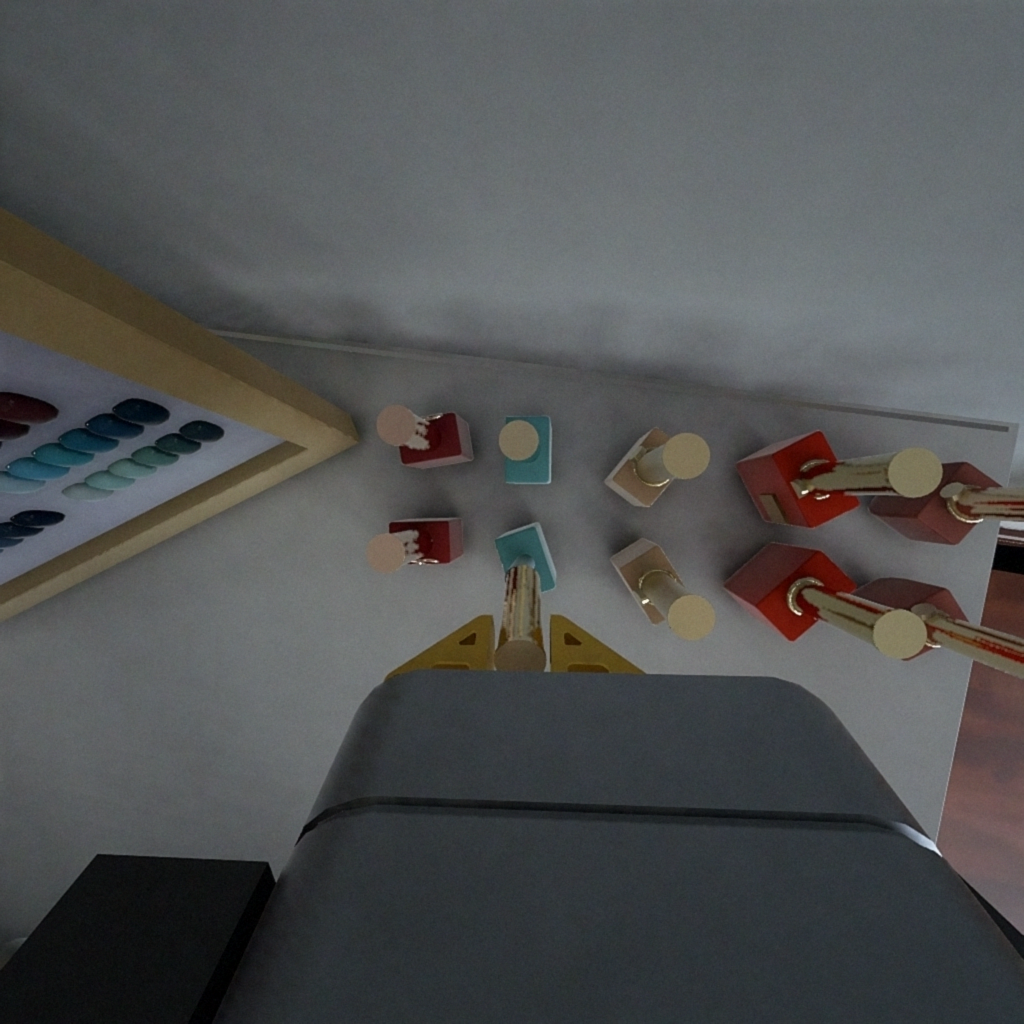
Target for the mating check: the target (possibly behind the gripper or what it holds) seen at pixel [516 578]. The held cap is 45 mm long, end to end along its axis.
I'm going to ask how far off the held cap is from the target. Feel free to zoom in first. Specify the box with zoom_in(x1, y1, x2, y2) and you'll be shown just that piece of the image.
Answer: zoom_in(470, 540, 570, 640)
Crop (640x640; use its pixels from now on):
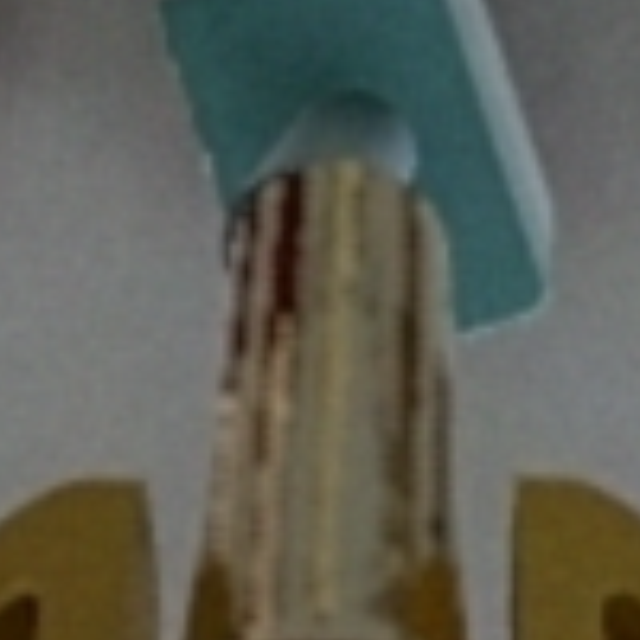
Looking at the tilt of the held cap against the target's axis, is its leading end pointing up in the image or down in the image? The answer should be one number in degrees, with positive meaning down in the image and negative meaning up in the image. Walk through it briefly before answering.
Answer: Leading end at (340, 257)
30 mm back along its center line: (328, 573)
If it were straight, that would be at (288, 372)
The difference has a component of 209.9 px down in the image
At about 20.74 px/mm, that's 209.9 / 20.74 = 10.1 mm
Its back end leans asin(10.1 / 30) = 20° that way, so its leading end points up in the image
Final answer: -20
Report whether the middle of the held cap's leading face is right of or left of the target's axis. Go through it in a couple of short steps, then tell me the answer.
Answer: Leading end at (340, 257), target at (299, 246)
Gap along the axis ≈ 4.2 mm
Pushed straight on, it lands at (345, 244)
Its miss has a component of 46.0 px right
Scale that way ≈ 16.79 px/mm
Offset = 46.0 / 16.79 = 2.7 mm
Final answer: right
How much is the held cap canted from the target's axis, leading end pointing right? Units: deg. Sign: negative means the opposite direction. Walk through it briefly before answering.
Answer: Leading end at (340, 257)
30 mm back along its center line: (328, 573)
If it were straight, that would be at (288, 372)
The difference has a component of 36.8 px right
At about 20.82 px/mm, that's 36.8 / 20.82 = 1.8 mm
Its back end leans asin(1.8 / 30) = 3° that way, so its leading end points left
Final answer: -3
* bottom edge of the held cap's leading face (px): (340, 350)
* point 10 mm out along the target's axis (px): (282, 278)
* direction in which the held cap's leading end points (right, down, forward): [0.04, -0.37, 0.93]
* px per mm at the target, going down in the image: 16.7
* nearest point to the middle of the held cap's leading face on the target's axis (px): (293, 259)
